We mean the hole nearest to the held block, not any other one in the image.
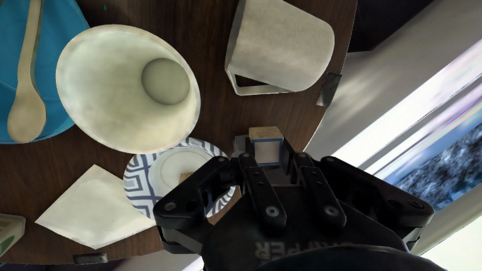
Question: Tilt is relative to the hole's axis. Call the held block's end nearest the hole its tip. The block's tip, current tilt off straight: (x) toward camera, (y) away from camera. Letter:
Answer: x
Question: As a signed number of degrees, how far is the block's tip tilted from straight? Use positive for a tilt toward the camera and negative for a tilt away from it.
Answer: +16°
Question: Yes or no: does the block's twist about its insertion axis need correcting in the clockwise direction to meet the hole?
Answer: No
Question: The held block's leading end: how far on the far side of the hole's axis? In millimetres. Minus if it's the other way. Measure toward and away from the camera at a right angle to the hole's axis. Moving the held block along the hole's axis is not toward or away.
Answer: -18.8
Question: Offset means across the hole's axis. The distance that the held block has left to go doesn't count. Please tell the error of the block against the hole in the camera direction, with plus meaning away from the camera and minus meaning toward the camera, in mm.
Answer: -18.8 mm
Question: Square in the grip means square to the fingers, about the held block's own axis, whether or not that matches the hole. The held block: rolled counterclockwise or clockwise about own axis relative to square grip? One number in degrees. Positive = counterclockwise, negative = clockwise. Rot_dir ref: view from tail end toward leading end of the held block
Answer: +1
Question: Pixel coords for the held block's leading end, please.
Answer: (264, 158)
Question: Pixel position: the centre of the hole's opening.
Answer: (264, 160)
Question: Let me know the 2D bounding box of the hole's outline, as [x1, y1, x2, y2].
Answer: [248, 148, 282, 173]
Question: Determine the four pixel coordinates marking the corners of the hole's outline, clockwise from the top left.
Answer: (248, 153), (272, 148), (282, 167), (254, 173)
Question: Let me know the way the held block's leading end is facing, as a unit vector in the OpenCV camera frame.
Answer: [0.04, 0.92, 0.40]
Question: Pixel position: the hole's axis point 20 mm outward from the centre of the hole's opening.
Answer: (264, 148)
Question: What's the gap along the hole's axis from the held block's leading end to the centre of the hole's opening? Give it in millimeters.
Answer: 22.9 mm
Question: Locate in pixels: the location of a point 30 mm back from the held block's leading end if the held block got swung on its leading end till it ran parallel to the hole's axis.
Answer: (265, 136)
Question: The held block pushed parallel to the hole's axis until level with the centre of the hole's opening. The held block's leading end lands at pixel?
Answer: (263, 172)
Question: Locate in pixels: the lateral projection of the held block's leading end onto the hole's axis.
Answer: (264, 146)
